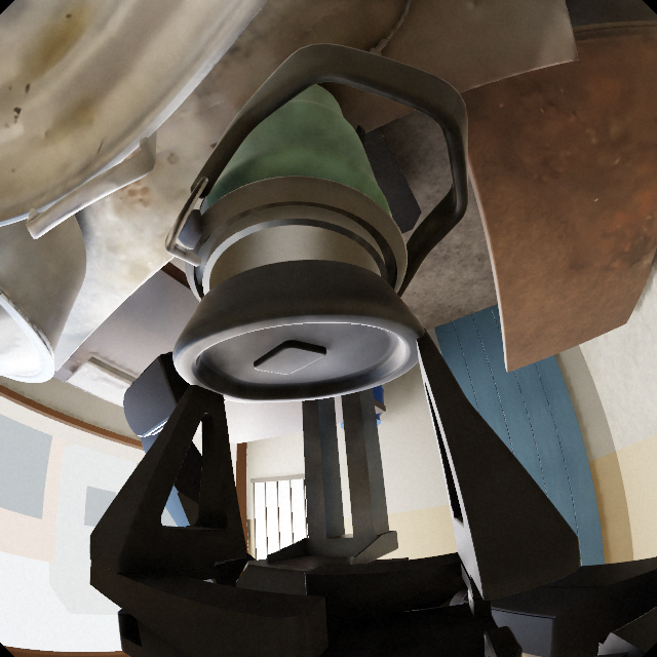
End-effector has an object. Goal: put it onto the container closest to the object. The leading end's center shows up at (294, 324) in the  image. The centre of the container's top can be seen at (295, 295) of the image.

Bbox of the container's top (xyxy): [202, 220, 387, 343]
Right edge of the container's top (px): (386, 295)
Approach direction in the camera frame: [-0.07, -0.83, 0.55]

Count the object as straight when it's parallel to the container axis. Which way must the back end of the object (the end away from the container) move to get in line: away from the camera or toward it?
Toward it

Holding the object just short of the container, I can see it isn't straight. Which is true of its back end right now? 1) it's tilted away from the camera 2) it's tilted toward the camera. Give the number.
1
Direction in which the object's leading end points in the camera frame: [-0.11, -0.89, 0.43]
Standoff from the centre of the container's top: 8.3 mm
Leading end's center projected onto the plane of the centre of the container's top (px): (294, 306)

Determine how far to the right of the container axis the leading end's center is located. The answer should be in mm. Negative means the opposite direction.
-0.3

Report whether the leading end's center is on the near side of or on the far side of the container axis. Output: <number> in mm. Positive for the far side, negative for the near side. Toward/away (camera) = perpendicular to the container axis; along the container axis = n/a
7.0
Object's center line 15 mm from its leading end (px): (297, 362)
